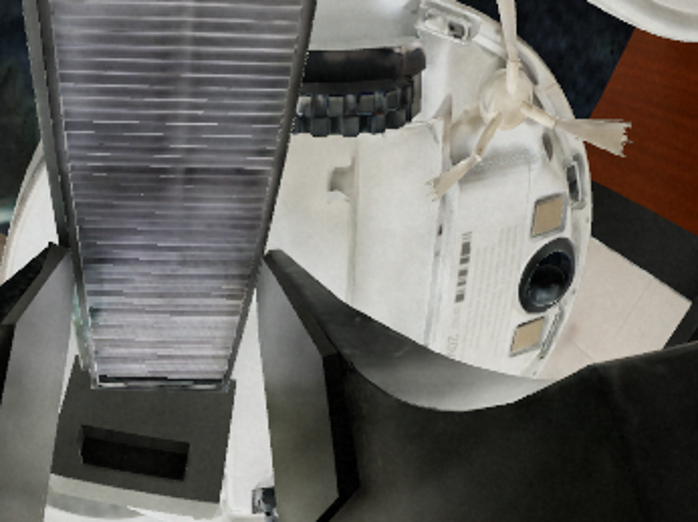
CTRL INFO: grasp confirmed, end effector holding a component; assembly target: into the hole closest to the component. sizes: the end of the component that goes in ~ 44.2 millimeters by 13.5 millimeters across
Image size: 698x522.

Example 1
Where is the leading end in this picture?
(153, 373)

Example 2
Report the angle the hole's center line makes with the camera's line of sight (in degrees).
16 degrees

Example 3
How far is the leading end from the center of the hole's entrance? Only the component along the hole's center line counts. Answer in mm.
Can't tell exactly at this size: probably 85 to 117 mm. A closer look would settle it.

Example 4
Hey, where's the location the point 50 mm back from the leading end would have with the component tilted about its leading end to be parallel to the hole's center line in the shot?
(154, 294)

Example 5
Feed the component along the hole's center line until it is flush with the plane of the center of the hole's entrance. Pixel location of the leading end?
(152, 460)

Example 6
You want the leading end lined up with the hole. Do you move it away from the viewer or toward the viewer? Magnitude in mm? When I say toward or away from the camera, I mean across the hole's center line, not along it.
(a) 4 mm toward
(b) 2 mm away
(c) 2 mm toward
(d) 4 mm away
d

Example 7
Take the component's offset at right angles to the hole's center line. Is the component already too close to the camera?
Yes

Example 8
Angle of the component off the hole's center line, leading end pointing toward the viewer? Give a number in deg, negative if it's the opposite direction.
1

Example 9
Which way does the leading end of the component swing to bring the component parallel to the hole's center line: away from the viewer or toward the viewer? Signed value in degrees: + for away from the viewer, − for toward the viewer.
1

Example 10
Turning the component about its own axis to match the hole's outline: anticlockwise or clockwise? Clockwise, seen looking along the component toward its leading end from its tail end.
Clockwise
